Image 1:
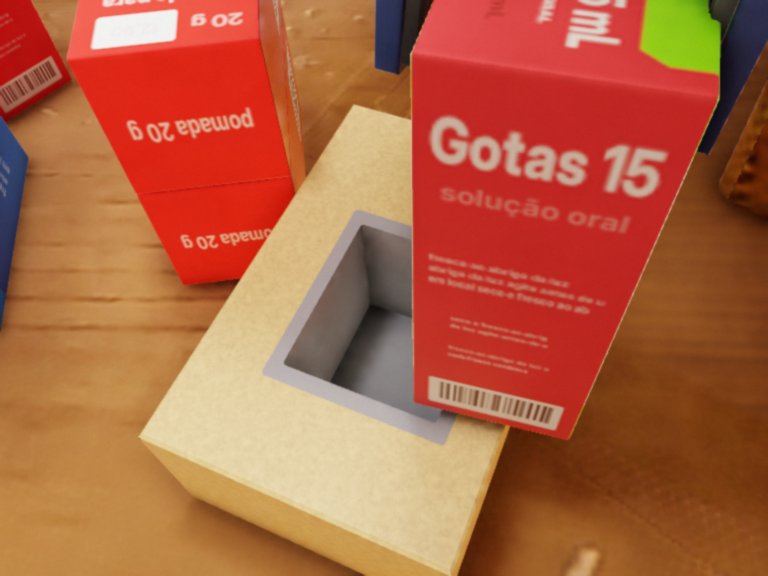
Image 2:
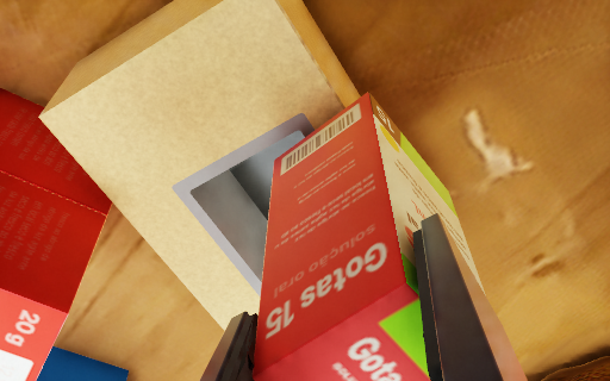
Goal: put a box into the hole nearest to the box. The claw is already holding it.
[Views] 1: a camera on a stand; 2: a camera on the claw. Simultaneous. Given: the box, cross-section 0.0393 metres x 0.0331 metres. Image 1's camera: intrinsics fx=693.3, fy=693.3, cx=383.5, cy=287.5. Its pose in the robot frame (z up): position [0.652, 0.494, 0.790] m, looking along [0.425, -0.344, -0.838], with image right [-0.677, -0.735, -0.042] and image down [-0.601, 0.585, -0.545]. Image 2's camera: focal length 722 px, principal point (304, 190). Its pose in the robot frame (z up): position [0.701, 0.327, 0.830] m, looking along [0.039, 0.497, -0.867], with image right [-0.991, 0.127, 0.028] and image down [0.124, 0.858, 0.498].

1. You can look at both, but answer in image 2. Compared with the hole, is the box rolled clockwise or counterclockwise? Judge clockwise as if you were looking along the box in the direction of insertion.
counterclockwise

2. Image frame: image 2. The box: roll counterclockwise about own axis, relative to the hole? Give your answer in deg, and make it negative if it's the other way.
7

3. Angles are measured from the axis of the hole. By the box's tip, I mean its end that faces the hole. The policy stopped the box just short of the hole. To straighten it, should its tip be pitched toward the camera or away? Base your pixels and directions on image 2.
Its tip should be pitched toward the camera.

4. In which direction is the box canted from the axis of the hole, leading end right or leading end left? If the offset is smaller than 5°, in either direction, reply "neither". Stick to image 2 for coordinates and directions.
neither

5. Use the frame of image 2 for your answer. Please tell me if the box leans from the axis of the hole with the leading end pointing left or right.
right

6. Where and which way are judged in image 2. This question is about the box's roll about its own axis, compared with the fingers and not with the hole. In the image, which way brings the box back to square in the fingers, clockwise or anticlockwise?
clockwise

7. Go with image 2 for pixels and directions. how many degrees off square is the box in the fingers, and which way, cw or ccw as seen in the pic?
7° ccw

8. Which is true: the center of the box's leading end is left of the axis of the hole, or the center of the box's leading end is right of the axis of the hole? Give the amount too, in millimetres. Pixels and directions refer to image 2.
right, 23.7 mm

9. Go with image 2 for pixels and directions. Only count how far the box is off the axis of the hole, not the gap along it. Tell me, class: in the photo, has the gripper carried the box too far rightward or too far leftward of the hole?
It has carried it too far rightward.

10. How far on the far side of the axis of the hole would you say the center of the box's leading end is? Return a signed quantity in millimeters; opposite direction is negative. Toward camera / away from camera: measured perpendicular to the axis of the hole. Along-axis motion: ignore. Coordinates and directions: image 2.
-12.4
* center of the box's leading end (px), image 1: (506, 344)
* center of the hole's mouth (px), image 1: (395, 314)
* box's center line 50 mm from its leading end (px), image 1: (537, 189)
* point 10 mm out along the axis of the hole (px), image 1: (393, 291)
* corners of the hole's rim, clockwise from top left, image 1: (361, 223), (500, 268), (435, 423), (282, 364)
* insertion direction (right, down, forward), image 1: [0.04, 0.54, 0.84]
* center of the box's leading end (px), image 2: (362, 176)
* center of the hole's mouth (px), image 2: (283, 216)
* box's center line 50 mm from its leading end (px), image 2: (376, 278)
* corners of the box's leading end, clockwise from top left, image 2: (273, 159), (368, 90), (449, 192), (356, 252)
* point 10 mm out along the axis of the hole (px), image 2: (283, 235)
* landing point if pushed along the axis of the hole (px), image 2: (361, 172)
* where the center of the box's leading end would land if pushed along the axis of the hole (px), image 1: (504, 349)

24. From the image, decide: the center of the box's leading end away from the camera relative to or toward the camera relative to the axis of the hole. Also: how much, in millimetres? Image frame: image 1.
toward, 6.9 mm
